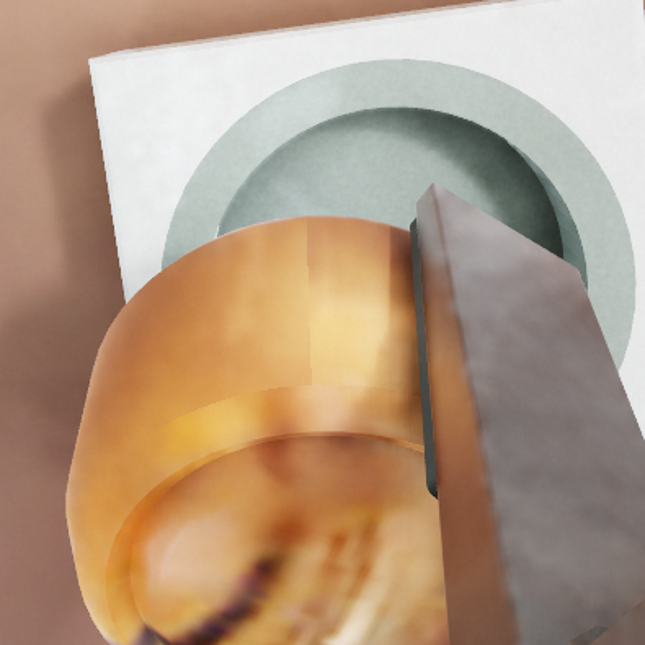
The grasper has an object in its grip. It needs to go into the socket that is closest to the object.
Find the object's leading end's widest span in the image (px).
427
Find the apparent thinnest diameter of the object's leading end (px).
329
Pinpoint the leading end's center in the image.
[319, 391]
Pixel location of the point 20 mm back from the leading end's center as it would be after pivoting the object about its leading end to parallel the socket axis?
[321, 441]
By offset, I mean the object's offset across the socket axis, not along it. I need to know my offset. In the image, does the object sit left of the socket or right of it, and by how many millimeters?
Left of it, 14.6 mm
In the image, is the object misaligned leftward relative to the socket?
Yes
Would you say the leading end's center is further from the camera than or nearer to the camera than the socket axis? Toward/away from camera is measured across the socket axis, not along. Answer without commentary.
further
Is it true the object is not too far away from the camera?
No
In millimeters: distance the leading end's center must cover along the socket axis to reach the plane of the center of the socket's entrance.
Can't tell exactly from nearly end-on: about 20 to 42 mm. A look from the side would settle it.
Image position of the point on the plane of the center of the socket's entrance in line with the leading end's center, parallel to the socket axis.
[316, 323]
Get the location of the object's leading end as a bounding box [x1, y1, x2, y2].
[110, 211, 536, 541]
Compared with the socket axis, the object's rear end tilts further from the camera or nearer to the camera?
further
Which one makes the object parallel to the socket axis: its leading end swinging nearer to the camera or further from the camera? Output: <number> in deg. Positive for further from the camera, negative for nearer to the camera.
+21
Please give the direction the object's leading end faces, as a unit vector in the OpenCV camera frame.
[0.06, -0.52, 0.85]
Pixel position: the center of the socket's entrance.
[394, 296]
